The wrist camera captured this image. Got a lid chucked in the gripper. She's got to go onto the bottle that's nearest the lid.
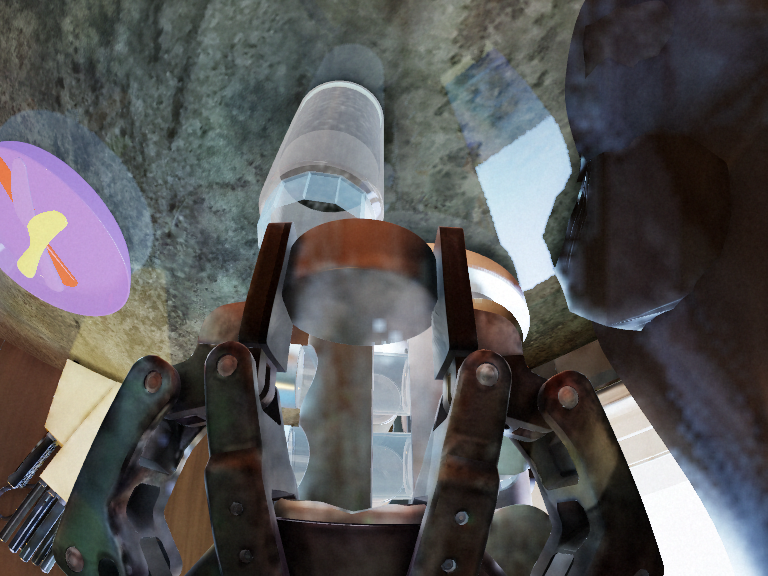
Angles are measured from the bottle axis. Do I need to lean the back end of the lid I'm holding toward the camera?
Yes.
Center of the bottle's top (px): (314, 243)
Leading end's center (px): (362, 267)
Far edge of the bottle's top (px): (313, 281)
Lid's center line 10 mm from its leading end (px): (360, 297)
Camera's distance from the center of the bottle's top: 11.3 cm
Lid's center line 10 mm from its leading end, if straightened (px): (360, 295)
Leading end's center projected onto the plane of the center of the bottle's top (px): (363, 245)
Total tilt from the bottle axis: 6°
